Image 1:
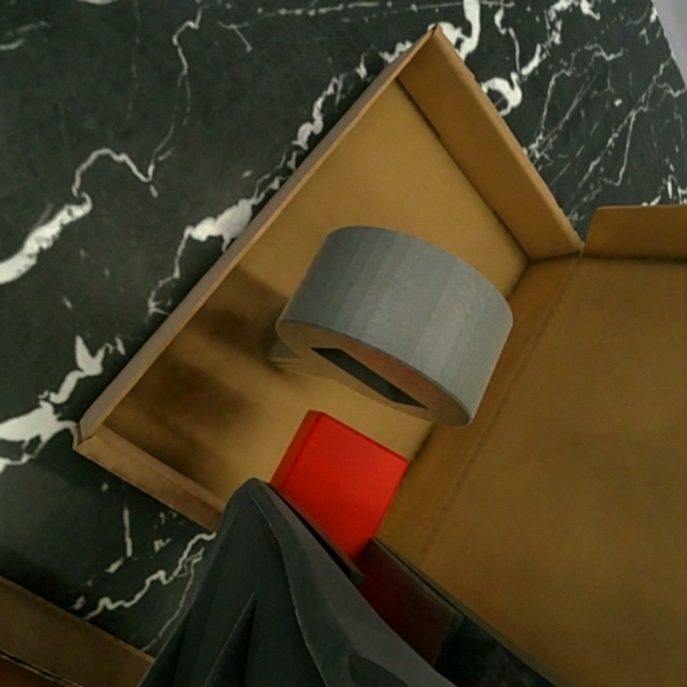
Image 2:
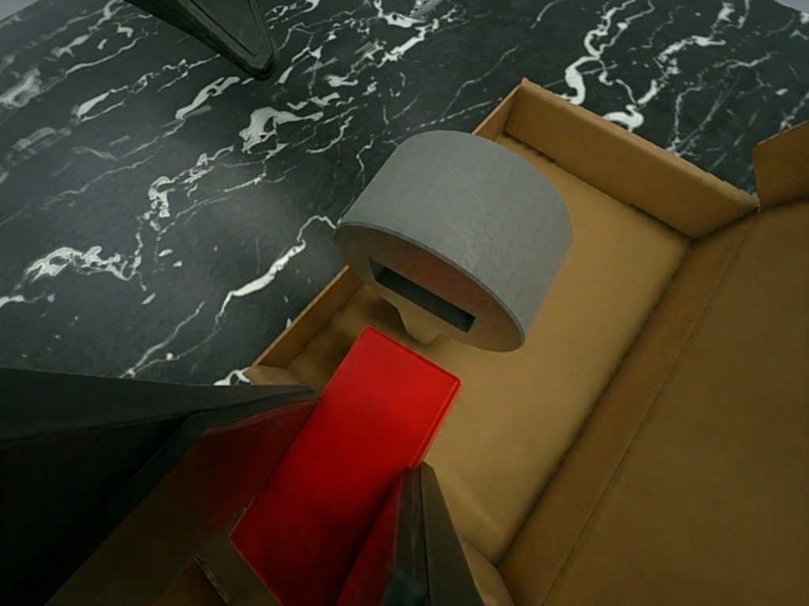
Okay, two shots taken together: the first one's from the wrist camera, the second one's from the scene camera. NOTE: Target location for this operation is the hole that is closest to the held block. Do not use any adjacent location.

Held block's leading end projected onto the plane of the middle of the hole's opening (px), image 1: (380, 389)
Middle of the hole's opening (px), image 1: (368, 378)
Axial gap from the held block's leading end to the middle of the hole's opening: 14.1 mm
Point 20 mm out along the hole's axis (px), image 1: (335, 445)
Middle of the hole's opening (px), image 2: (420, 297)
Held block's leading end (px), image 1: (358, 433)
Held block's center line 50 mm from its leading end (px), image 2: (307, 536)
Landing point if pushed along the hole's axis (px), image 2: (440, 312)
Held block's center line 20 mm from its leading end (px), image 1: (325, 500)
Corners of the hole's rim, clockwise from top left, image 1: (308, 347), (339, 348), (430, 409), (391, 401)
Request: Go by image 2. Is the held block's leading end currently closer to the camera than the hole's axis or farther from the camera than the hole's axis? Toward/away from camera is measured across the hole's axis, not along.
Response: Farther
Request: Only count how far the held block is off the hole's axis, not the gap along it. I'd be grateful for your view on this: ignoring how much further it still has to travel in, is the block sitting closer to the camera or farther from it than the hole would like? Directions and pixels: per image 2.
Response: farther
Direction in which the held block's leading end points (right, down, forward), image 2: [0.52, -0.82, 0.21]
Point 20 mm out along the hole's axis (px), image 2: (381, 359)
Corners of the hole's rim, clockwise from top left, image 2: (366, 256), (480, 319), (466, 333), (375, 281)
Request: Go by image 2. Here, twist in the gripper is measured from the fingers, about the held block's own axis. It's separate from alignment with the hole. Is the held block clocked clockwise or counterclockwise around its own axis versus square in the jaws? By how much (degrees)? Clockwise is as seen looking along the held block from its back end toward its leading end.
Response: Counterclockwise, 12°
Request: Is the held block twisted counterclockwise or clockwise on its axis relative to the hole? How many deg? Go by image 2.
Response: Counterclockwise, 12°
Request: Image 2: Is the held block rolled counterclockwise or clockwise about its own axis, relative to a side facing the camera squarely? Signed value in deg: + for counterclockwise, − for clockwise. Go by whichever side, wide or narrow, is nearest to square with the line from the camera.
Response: 15
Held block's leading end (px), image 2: (415, 355)
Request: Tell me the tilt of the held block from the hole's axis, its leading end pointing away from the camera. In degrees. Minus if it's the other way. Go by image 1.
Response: -1
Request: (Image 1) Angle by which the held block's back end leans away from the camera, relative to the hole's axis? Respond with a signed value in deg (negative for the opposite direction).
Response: 1
